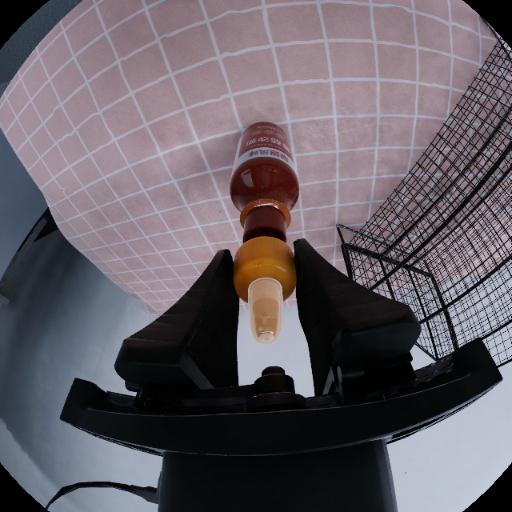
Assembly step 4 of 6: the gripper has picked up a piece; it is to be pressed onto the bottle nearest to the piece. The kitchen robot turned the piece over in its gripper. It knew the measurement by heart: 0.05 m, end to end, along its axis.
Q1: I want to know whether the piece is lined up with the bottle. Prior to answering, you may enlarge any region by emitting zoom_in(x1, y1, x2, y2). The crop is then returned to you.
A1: zoom_in(160, 210, 370, 420)
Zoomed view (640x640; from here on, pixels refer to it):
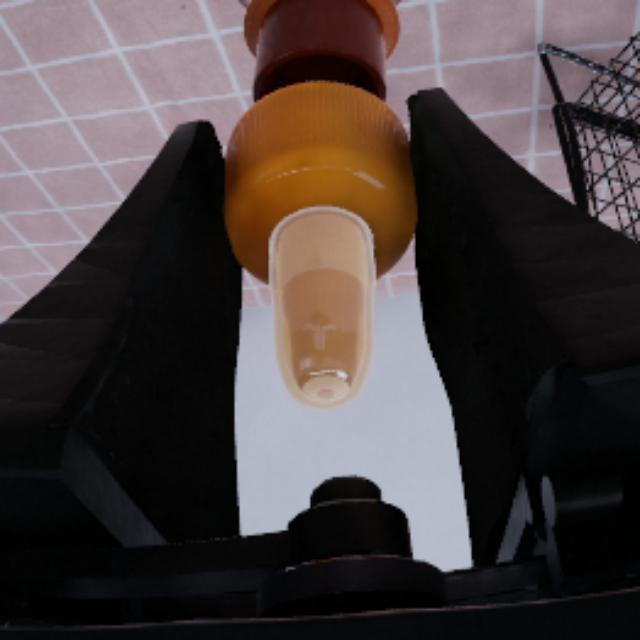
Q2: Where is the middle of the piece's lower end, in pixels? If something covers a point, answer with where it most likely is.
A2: (318, 160)
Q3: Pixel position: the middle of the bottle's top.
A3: (319, 97)
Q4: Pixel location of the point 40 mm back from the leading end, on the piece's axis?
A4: (330, 339)
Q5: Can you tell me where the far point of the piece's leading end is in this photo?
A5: (319, 228)
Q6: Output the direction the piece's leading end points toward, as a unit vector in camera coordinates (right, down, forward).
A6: [-0.01, -0.56, 0.83]
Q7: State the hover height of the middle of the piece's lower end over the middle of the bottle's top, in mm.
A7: 13 mm
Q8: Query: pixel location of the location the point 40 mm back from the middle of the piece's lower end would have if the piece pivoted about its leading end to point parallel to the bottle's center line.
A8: (316, 379)
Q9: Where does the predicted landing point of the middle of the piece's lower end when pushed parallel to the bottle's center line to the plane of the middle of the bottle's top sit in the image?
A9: (318, 106)
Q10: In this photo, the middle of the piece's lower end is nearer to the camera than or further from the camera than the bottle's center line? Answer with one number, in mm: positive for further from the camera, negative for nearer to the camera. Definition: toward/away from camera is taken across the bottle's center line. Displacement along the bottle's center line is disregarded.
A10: 3
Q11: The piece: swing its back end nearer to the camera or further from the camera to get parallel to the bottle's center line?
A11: Further
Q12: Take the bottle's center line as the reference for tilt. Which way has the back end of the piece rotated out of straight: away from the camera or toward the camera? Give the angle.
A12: Toward the camera, 16°
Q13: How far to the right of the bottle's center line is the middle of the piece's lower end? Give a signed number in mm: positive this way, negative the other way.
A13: 0
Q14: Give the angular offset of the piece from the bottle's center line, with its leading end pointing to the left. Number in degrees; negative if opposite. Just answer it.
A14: 3
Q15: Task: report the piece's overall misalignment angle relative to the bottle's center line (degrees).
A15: 17 degrees
